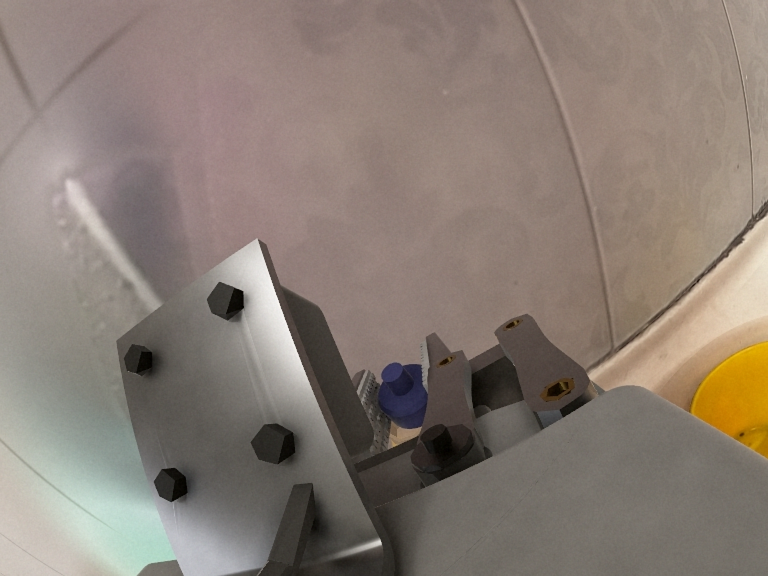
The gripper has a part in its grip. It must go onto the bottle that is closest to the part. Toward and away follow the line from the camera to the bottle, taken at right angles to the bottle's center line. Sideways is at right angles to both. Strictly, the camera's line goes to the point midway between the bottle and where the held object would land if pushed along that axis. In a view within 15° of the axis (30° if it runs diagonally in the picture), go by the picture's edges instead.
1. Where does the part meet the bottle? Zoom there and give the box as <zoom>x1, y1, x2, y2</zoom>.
<zoom>350, 360, 470, 480</zoom>
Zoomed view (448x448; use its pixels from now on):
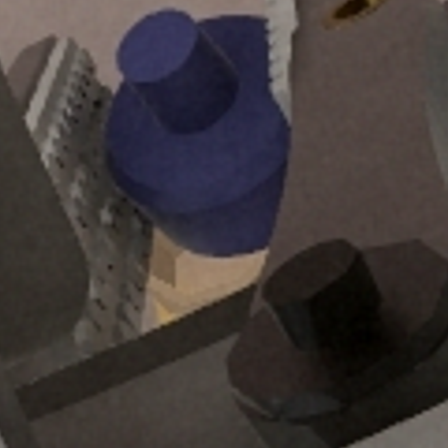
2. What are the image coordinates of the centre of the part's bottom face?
(247, 158)
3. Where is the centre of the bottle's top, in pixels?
(211, 232)
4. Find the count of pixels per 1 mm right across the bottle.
8.7
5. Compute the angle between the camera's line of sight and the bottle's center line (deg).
44
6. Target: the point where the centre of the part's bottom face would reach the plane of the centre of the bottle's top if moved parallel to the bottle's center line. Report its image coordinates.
(278, 200)
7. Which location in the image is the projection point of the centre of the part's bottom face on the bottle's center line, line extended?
(178, 191)
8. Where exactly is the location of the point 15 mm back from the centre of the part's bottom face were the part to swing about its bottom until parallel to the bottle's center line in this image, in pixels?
(186, 75)
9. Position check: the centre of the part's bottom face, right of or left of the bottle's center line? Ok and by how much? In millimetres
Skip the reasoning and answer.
8.3 mm right
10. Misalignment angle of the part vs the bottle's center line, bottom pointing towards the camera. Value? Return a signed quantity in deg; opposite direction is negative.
-4
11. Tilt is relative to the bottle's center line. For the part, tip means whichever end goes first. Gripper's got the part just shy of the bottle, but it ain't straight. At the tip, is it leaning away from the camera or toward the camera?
Away
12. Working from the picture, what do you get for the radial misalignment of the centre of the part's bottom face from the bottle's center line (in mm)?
8.6
